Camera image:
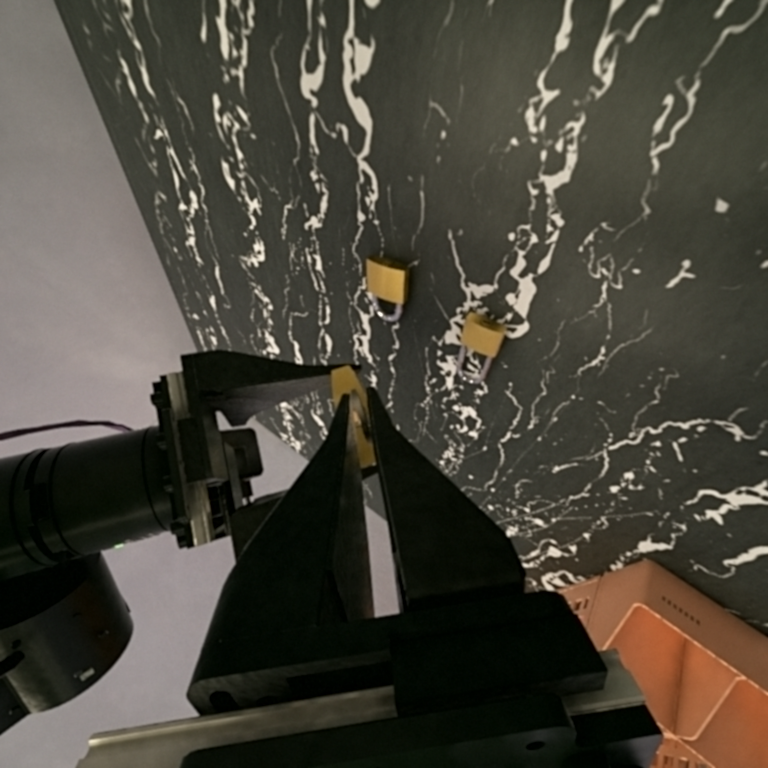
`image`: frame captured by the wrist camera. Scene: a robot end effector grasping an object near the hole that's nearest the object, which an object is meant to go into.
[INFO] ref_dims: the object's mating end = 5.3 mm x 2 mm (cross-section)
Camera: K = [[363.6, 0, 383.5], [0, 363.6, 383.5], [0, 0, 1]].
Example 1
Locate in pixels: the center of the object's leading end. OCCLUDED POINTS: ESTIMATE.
[367, 422]

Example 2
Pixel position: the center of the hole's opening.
[354, 415]

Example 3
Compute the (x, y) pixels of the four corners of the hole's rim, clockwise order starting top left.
[349, 409], [354, 407], [358, 420], [353, 422]

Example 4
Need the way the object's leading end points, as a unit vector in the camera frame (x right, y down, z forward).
[0.01, 0.16, 0.99]

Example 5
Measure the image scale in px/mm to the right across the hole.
2.1

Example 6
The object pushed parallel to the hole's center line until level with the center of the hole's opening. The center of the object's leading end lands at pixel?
[370, 424]

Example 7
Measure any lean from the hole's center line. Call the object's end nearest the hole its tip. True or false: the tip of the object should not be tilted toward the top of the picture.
True

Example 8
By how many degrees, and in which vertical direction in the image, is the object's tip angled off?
2° up

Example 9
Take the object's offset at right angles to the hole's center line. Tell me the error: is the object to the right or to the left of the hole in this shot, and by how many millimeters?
To the right, 8 millimeters

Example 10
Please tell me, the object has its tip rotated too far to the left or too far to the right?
Too far to the left.

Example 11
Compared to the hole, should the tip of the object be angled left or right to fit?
Right.

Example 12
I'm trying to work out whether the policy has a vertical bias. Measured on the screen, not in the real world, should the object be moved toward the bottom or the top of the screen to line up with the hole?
Top

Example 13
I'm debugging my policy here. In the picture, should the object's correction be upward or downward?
Upward
